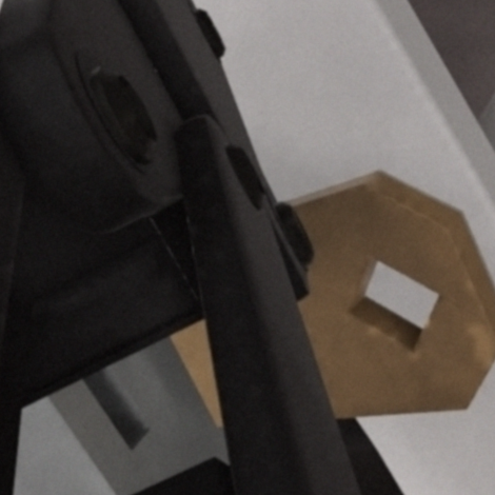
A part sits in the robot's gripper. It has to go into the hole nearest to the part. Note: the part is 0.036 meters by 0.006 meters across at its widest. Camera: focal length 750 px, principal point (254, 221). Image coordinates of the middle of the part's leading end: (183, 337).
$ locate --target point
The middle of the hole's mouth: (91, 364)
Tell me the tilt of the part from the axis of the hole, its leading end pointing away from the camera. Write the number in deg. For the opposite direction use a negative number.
5.6

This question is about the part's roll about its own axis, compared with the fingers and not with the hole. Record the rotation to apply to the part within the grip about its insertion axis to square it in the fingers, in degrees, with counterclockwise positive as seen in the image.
+1.6°

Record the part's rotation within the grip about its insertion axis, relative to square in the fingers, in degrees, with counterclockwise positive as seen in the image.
-1.6°
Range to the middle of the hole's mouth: 15.5 cm
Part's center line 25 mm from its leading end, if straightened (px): (286, 300)
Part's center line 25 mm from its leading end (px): (282, 318)
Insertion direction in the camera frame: [-0.74, 0.34, 0.58]
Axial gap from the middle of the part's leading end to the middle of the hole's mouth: 21.3 mm

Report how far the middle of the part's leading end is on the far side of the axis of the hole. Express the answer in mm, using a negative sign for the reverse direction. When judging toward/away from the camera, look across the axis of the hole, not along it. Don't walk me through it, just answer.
5.0

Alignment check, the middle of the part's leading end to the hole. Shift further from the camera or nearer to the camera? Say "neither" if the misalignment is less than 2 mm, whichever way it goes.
Nearer
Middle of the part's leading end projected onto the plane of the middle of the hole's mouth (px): (111, 363)
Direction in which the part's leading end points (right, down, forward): [-0.71, 0.23, 0.66]

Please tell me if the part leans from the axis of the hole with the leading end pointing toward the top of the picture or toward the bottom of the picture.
Up

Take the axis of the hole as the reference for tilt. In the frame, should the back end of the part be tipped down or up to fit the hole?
up
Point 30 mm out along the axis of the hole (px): (196, 325)
